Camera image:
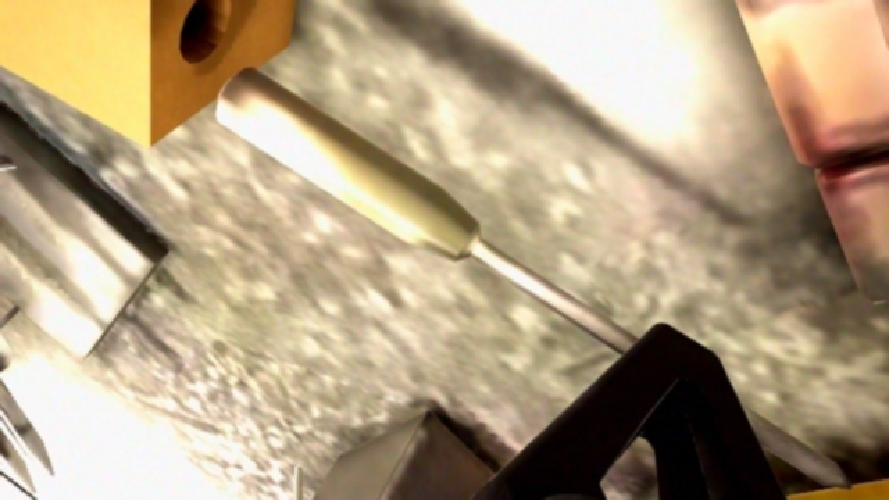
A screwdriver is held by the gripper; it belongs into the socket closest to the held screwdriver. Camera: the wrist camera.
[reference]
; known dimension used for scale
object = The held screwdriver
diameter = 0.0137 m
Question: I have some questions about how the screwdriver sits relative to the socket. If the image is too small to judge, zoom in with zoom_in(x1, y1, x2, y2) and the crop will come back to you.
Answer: zoom_in(130, 0, 460, 330)
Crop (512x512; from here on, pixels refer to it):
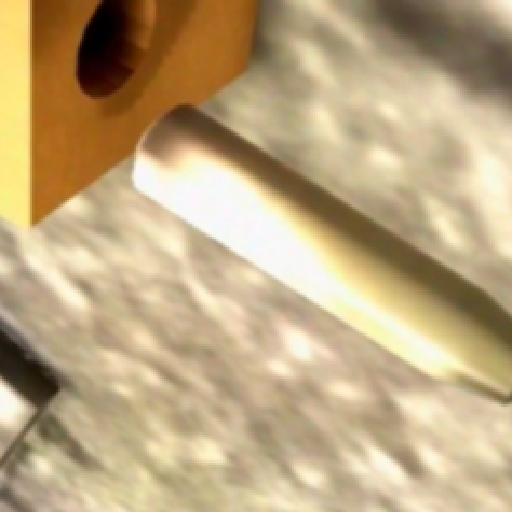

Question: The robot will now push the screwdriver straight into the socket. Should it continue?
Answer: No. Tilt the screwdriver's back end 4° toward the top of the picture, pivoting on its leading end. Shift the screwdriver 9 mm toward the top of the picture and 5 mm nearer to the camera. Then push it straight in.

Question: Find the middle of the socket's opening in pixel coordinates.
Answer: [117, 40]

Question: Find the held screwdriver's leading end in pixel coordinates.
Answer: [154, 140]

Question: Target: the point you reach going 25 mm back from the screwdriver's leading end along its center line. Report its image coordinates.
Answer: [304, 236]

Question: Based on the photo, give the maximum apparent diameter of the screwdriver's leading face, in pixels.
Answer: 89 px

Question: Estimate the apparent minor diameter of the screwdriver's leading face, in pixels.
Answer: 39 px

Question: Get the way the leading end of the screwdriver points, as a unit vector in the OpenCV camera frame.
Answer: [-0.84, -0.54, 0.07]

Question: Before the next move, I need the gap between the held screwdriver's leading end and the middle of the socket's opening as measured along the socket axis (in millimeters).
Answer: 8 mm

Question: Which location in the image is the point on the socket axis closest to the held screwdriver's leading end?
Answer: [170, 69]

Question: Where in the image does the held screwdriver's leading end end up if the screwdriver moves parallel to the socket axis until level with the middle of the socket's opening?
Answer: [102, 112]

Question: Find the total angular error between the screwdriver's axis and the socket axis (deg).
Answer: 4°
